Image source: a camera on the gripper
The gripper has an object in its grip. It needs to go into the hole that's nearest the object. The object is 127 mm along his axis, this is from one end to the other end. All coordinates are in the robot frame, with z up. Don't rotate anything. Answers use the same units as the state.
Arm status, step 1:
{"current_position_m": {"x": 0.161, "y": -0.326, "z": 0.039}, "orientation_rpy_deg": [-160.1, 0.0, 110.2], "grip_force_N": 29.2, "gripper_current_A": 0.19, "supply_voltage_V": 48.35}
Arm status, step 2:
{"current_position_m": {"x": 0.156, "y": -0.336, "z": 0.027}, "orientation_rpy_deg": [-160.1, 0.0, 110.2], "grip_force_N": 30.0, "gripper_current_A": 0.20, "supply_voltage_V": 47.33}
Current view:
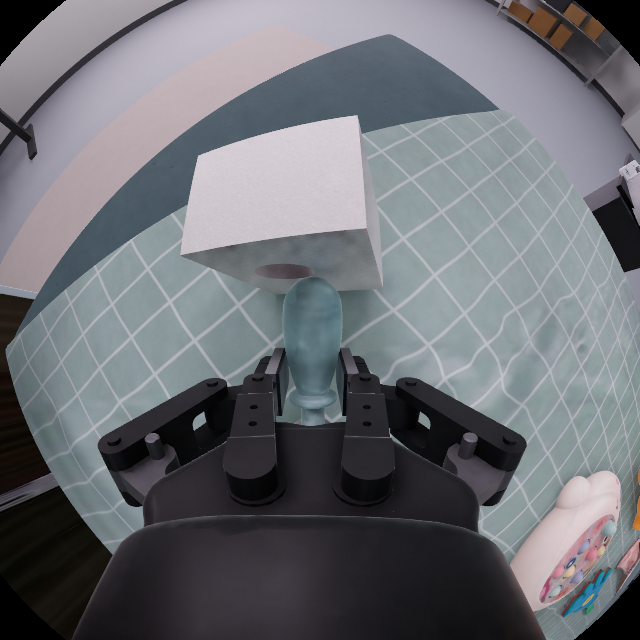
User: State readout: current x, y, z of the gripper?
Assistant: {"x": 0.156, "y": -0.336, "z": 0.027}

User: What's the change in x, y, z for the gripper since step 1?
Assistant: {"x": -0.005, "y": -0.010, "z": -0.012}

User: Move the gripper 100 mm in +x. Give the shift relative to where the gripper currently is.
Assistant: {"x": 0.100, "y": 0.000, "z": 0.000}
